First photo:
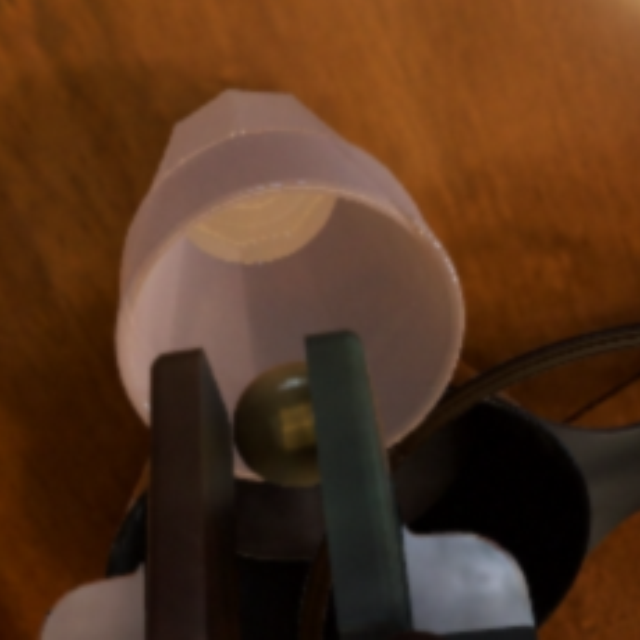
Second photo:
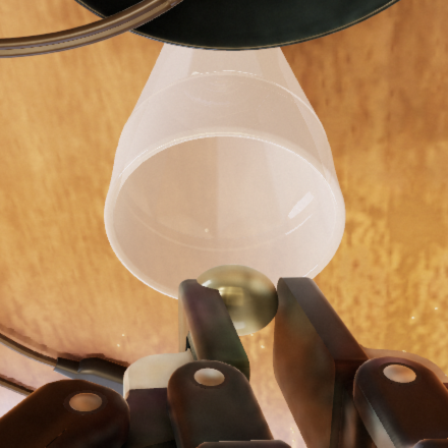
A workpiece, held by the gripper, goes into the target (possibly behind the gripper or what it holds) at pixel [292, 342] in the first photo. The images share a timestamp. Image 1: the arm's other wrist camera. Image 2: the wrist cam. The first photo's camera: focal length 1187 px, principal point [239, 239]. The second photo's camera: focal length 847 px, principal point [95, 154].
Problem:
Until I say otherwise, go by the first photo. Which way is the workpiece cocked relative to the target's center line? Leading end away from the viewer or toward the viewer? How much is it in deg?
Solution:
Away, 4°
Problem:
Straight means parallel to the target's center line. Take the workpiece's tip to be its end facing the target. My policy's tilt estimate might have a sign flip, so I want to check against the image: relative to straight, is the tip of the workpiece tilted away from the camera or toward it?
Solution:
The tip is tilted away from the camera.
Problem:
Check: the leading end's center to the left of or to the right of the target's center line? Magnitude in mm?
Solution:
Left, 2.0 mm
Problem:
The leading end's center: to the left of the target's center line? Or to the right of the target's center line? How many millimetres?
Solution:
Left, 2.0 mm
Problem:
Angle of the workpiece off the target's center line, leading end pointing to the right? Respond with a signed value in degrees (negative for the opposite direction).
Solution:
-1
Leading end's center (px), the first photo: [294, 411]
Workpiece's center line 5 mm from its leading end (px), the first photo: [300, 431]
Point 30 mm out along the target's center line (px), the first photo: [325, 470]
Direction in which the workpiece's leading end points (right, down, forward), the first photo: [-0.10, -0.38, 0.92]
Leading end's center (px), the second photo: [233, 286]
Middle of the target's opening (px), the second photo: [222, 226]
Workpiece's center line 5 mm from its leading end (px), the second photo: [233, 306]
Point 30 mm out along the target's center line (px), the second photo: [224, 335]
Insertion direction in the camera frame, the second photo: [0.11, -0.61, 0.79]
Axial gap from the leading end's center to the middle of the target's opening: 17.0 mm
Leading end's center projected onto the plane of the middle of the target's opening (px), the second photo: [231, 228]
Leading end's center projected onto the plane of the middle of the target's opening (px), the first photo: [278, 343]
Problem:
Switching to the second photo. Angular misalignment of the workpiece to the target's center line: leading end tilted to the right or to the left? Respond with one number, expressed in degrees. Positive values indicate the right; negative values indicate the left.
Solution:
2
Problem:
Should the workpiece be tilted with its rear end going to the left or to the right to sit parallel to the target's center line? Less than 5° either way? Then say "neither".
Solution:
neither
